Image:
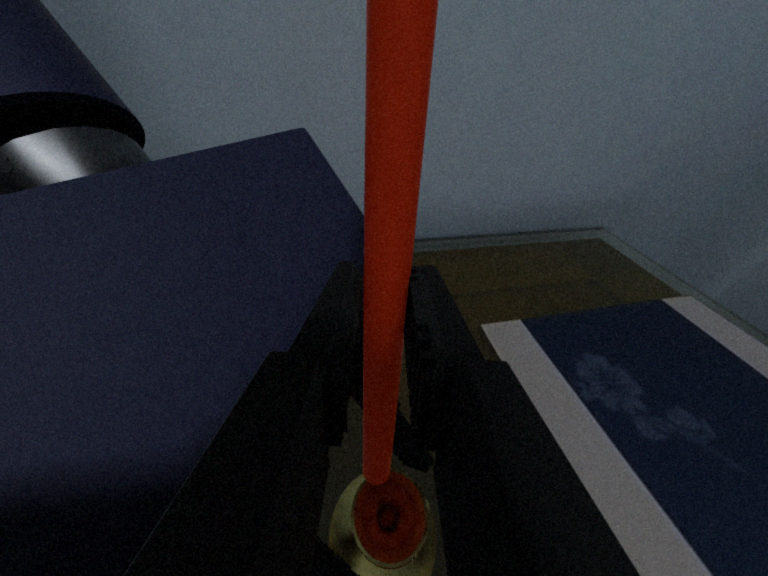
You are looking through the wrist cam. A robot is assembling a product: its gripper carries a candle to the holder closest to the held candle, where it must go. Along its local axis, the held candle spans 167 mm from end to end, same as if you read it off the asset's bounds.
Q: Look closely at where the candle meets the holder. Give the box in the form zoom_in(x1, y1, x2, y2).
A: zoom_in(240, 306, 510, 576)
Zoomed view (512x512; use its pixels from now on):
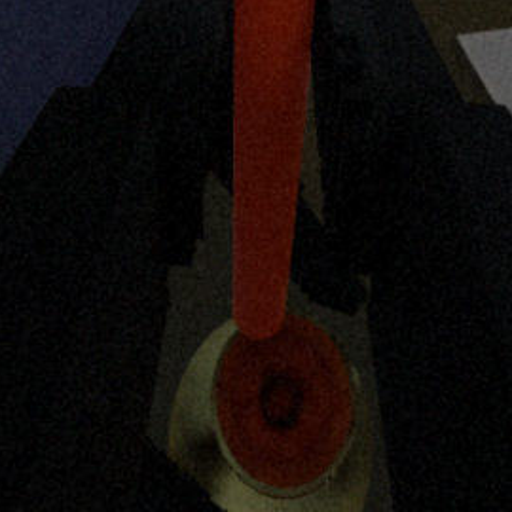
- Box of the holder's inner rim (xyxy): [219, 315, 348, 484]
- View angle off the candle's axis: 24 degrees
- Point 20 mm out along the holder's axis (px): (289, 376)
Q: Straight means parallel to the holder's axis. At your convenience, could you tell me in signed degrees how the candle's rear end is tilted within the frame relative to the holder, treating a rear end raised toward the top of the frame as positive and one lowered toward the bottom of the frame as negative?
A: +11°
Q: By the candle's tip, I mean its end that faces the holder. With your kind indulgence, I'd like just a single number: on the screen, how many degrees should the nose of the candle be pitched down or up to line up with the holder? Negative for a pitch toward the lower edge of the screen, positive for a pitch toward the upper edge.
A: +11°
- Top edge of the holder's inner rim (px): (282, 315)
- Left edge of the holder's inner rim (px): (219, 391)
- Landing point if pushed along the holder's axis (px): (256, 337)
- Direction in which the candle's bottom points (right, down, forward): [-0.04, 0.85, 0.52]
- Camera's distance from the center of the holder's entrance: 15.8 cm
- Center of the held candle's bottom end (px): (258, 311)
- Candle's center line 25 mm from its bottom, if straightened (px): (262, 274)
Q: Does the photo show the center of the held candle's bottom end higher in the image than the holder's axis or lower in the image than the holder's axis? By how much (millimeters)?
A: 11 mm higher
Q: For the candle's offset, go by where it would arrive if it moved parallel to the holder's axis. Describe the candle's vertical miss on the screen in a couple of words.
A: Too far up
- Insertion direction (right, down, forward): [-0.05, 0.74, 0.68]
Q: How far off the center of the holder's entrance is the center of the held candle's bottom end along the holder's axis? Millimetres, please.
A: Unclear from nearly end-on: about 12 to 29 mm. A side view would settle it.
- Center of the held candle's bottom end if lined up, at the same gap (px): (291, 372)
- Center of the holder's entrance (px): (283, 392)
